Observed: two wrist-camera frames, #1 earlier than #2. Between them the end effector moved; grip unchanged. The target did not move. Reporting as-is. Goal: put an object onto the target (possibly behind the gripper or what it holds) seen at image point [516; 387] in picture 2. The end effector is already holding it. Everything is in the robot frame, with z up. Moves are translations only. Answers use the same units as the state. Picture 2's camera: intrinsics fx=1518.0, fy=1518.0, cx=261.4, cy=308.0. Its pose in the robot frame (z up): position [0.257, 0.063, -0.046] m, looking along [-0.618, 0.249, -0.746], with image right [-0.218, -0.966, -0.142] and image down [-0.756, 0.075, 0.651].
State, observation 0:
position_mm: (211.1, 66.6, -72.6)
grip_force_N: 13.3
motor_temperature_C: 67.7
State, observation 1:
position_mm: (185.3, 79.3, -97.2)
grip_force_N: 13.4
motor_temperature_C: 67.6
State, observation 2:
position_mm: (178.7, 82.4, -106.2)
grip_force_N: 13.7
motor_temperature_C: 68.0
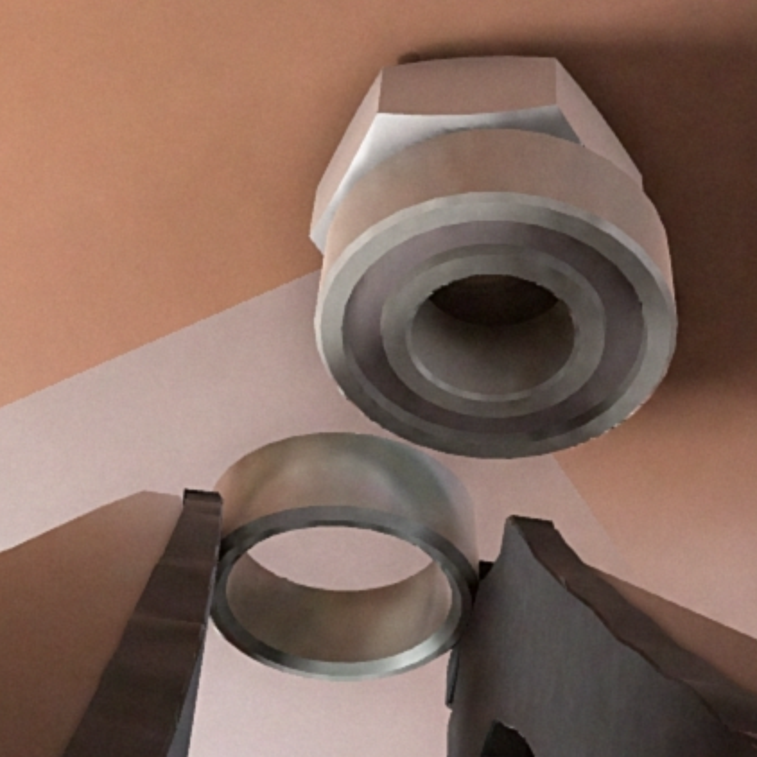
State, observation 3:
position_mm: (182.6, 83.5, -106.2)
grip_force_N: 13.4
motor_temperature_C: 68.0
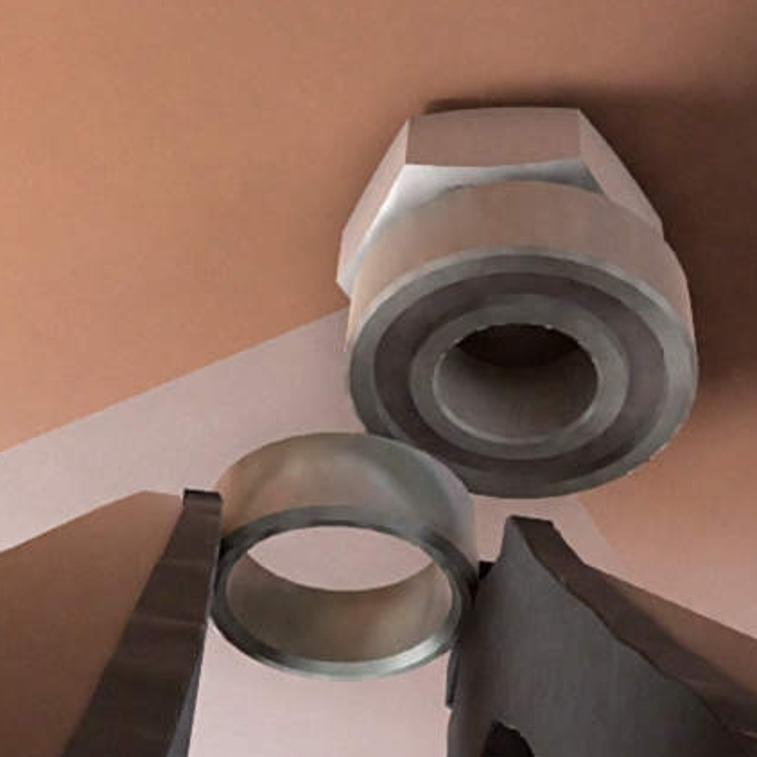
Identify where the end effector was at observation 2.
(178.7, 82.4, -106.2)
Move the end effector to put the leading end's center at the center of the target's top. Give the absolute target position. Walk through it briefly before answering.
Now at (182.6, 83.5, -106.2)
Move by (7.9, -12.2, -3.0)
x: 182.6 + 7.9 = 190.5
y: 83.5 - 12.2 = 71.3
z: -106.2 - 3.0 = -109.2
=> (190.5, 71.3, -109.2)
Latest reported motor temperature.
68.0 C
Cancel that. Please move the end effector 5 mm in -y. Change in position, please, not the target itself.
(0.0, -5.0, 0.0)
